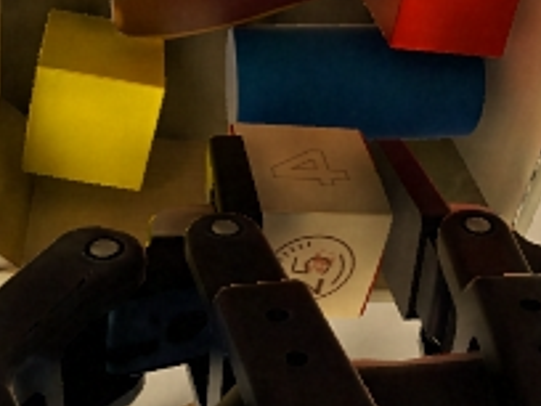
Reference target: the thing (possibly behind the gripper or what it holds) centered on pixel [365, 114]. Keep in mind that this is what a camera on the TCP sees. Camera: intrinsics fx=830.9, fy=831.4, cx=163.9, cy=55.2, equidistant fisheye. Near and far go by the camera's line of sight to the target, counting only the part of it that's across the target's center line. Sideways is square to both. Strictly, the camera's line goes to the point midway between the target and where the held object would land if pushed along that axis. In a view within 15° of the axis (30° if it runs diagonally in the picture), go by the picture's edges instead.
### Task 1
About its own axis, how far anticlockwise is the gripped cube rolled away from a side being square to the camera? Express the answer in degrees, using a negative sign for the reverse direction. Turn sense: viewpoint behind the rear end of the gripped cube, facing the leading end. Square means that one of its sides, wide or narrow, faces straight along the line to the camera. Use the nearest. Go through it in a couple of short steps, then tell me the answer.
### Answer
Across its leading end, its midline runs from [219, 174] to [346, 180]
Square to the camera, that would run from [220, 194] to [347, 160]
So it's rolled about 22° clockwise
Answer: -22
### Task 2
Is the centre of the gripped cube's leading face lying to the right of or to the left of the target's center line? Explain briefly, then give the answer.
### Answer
Leading end at [284, 177], target at [365, 114]
Gap along the axis ≈ 12.9 mm
Pushed straight on, it lands at [276, 145]
Its miss has a component of 94.8 px to the left
Scale that way ≈ 4.24 px/mm
Offset = 94.8 / 4.24 = 22.4 mm
Answer: Left
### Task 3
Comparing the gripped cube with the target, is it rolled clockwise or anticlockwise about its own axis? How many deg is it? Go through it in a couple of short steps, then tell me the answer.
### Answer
Across its leading end, its midline runs from [219, 174] to [346, 180]
Matched to the target, that would run from [218, 180] to [348, 175]
So it's rolled about 6° clockwise
Answer: Clockwise, 6°
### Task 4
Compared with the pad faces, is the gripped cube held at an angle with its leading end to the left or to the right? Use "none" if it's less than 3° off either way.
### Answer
none
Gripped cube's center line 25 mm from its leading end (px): [303, 253]
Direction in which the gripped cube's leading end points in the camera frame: [-0.04, -0.49, 0.87]
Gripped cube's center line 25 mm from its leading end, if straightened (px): [302, 251]
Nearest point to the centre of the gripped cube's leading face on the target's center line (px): [378, 144]
